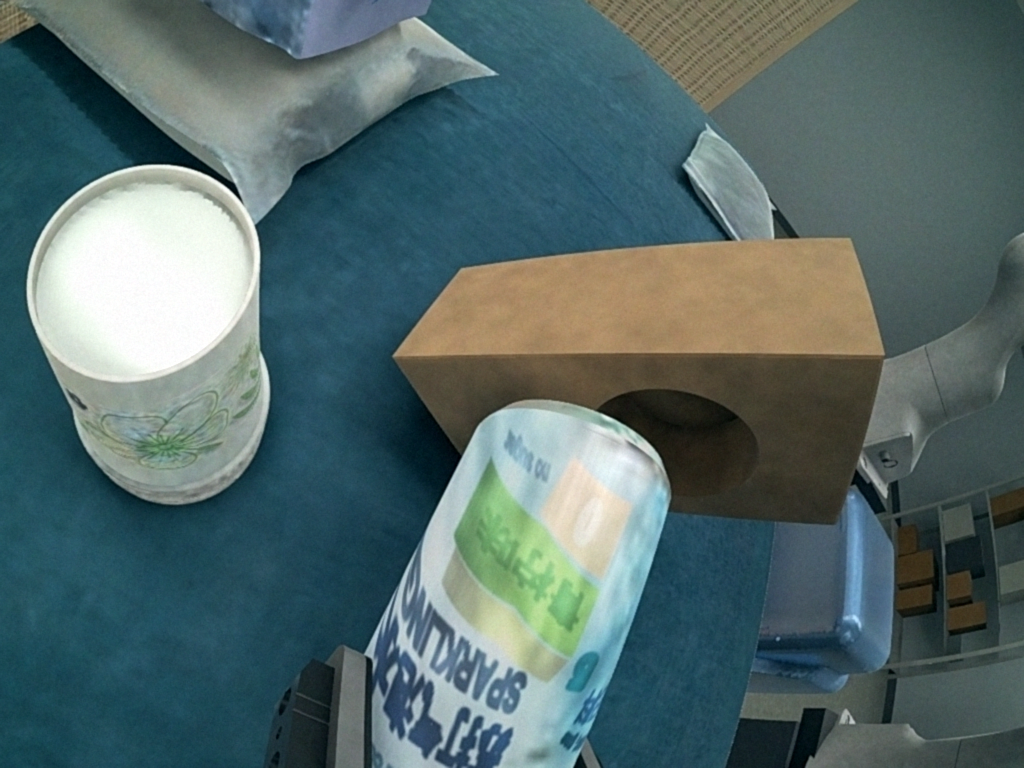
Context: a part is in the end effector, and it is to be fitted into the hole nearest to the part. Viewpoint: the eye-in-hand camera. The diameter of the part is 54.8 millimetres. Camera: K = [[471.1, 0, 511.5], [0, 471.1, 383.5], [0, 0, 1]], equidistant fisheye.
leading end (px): (578, 450)
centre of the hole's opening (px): (672, 450)
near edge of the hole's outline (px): (695, 394)
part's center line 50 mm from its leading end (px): (507, 625)
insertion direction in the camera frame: [0.38, -0.72, 0.59]
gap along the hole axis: 19 mm
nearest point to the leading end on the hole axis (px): (659, 501)
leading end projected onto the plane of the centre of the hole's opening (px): (597, 400)

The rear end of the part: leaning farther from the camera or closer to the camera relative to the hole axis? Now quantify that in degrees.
farther, 7 degrees

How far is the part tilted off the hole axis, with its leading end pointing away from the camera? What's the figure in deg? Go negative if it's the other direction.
-7

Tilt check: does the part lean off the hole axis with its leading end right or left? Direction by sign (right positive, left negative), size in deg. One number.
1

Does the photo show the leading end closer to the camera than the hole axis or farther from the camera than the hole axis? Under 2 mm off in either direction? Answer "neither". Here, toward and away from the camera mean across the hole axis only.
closer

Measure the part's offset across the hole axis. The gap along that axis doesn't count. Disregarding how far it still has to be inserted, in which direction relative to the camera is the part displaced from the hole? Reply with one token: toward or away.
toward
